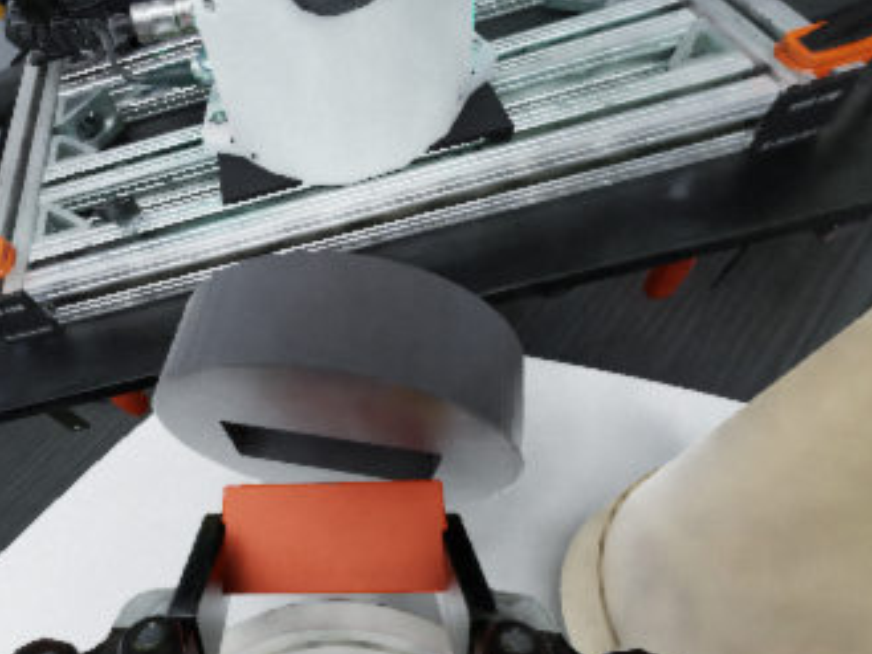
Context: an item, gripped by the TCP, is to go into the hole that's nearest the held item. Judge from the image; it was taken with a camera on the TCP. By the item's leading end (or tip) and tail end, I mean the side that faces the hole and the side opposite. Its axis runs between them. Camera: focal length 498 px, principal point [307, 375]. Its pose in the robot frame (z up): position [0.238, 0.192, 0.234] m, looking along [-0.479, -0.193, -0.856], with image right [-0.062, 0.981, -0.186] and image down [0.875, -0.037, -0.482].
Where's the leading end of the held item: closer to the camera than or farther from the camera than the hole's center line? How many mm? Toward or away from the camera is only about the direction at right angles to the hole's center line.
Hard to tell from this view: somewhere between 3.0 mm closer and 8.0 mm farther. A closer look or another angle would help.

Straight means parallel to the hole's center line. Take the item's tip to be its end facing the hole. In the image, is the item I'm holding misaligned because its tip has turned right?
No

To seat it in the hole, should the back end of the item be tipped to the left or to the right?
left

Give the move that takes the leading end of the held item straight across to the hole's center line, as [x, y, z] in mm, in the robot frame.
[-0.3, -2.1, 2.3]
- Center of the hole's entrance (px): [329, 455]
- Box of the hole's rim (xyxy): [218, 420, 443, 486]

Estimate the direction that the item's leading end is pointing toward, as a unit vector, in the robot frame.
[-0.98, -0.05, 0.18]

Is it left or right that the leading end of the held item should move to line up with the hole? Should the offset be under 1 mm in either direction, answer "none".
Left
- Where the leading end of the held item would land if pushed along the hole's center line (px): [337, 458]
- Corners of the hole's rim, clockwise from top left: [218, 420], [443, 454], [429, 486], [240, 455]

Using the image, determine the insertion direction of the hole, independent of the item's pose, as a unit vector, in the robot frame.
[-0.99, 0.13, 0.00]
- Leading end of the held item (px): [332, 487]
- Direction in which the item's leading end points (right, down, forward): [-0.02, -0.94, 0.33]
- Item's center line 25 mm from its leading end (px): [335, 579]

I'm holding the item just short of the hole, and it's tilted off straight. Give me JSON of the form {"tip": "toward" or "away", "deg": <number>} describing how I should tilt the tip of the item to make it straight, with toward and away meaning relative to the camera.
{"tip": "away", "deg": 8}

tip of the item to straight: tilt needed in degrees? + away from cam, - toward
+8°
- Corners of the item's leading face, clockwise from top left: [222, 484], [442, 479], [427, 489], [242, 494]

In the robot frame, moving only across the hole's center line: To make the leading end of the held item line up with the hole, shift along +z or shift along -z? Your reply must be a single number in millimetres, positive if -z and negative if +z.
-2.3
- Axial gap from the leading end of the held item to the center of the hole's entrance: 9.1 mm
